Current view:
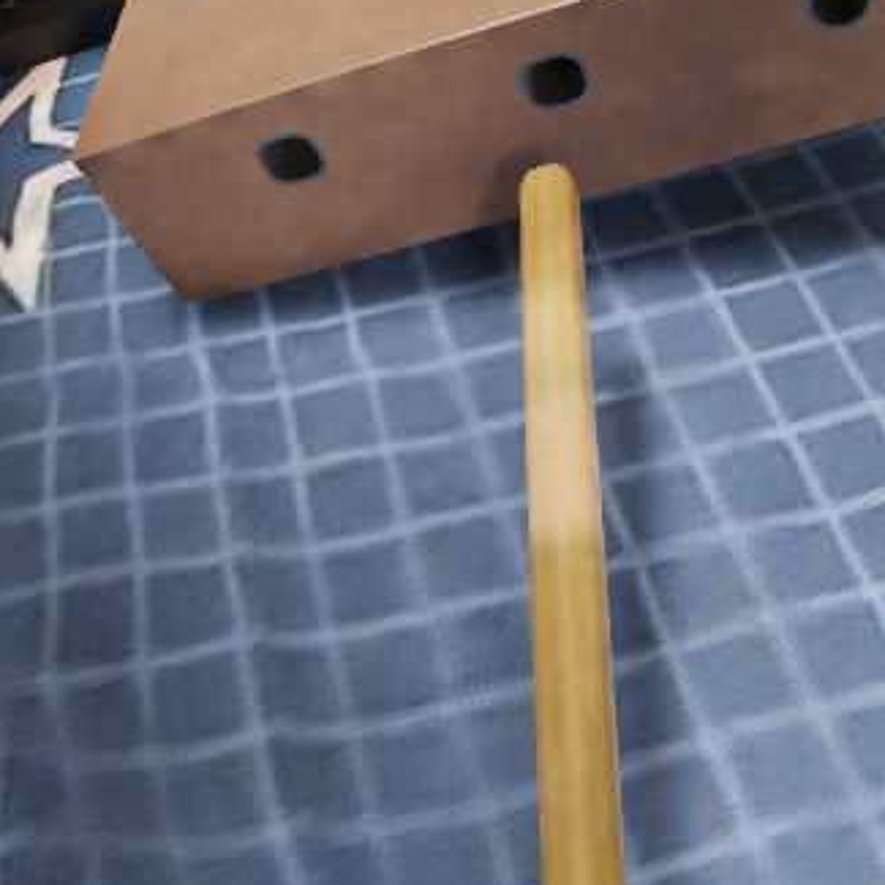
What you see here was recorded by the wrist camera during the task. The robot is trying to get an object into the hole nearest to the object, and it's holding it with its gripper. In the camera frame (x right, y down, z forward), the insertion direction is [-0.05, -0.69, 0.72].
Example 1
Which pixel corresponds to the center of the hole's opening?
(555, 81)
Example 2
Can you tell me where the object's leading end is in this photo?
(548, 177)
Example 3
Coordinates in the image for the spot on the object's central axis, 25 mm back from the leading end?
(555, 325)
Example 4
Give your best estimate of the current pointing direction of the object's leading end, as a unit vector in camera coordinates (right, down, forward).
[-0.04, -0.68, 0.73]
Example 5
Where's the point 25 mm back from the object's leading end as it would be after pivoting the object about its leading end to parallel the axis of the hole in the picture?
(557, 328)
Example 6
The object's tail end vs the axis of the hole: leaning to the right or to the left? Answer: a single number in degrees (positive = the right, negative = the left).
0
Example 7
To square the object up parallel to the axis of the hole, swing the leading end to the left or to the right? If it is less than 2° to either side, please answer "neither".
neither
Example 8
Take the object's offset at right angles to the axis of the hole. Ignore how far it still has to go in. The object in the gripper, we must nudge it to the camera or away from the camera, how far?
To the camera, 3 mm.
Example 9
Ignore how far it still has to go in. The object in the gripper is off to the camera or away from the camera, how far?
Away from the camera, 3 mm.
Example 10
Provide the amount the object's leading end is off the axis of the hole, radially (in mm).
3
